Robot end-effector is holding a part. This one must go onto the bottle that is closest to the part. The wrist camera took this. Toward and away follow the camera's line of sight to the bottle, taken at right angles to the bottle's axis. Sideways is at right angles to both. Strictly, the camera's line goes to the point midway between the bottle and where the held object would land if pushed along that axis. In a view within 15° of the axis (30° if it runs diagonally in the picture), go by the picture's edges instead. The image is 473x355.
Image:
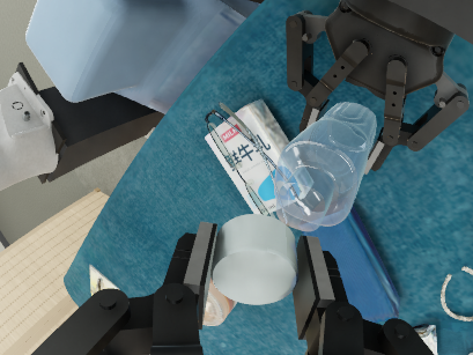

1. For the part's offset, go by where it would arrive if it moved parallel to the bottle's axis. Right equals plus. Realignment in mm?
6.2 mm
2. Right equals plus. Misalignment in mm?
-6.2 mm
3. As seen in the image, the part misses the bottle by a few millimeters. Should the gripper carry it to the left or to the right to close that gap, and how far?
To the right, 6.2 mm
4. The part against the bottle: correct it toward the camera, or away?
toward the camera
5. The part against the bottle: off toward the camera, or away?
away
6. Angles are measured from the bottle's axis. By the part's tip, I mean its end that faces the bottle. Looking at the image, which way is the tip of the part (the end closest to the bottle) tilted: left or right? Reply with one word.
left
